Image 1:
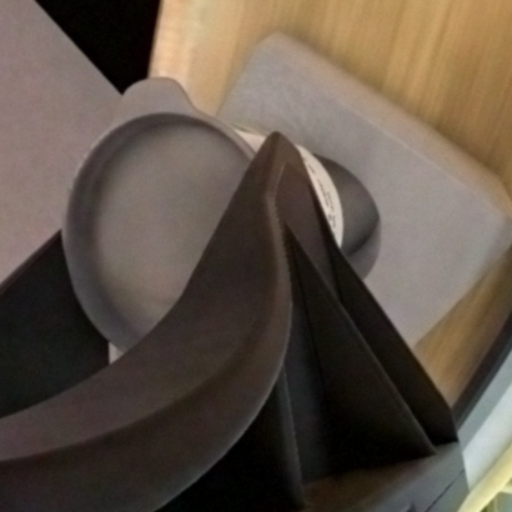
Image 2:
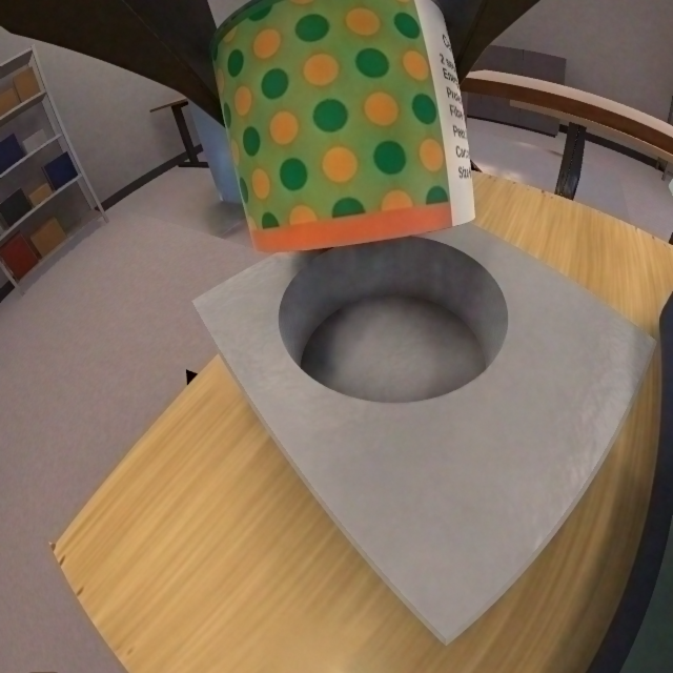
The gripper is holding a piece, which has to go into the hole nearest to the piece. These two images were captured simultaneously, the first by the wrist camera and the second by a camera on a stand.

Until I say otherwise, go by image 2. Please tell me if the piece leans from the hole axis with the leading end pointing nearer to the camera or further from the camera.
Nearer

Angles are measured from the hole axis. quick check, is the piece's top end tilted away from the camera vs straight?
yes

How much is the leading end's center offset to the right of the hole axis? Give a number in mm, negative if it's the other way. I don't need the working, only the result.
-6.9

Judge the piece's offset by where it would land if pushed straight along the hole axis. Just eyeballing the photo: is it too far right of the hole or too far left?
It's too far left.

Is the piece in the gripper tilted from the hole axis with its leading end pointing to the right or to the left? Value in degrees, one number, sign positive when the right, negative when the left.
5

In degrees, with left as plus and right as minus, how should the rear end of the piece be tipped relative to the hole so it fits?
-5°

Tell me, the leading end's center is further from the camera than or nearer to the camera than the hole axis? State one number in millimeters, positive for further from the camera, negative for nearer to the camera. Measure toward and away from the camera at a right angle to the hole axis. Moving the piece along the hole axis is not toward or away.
13.8

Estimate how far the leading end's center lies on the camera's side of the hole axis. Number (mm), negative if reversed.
-13.8

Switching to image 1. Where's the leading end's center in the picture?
(253, 224)

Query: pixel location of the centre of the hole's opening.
(293, 233)

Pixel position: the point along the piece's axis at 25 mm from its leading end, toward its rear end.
(218, 230)

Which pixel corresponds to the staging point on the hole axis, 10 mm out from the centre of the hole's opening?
(288, 247)

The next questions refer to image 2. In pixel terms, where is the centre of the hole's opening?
(393, 298)

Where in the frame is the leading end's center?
(363, 226)

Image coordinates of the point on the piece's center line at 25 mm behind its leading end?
(348, 137)

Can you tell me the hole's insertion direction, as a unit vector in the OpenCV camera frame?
[0.13, 0.64, 0.76]

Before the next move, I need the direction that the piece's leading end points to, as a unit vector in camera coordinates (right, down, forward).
[0.17, 0.90, 0.41]

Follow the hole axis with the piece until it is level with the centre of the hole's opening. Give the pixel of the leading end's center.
(367, 268)

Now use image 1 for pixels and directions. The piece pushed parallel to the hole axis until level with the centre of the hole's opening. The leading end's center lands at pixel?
(262, 204)

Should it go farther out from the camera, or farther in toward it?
Farther out from the camera, 6.8 mm.

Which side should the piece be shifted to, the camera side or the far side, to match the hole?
The far side, 6.8 mm.
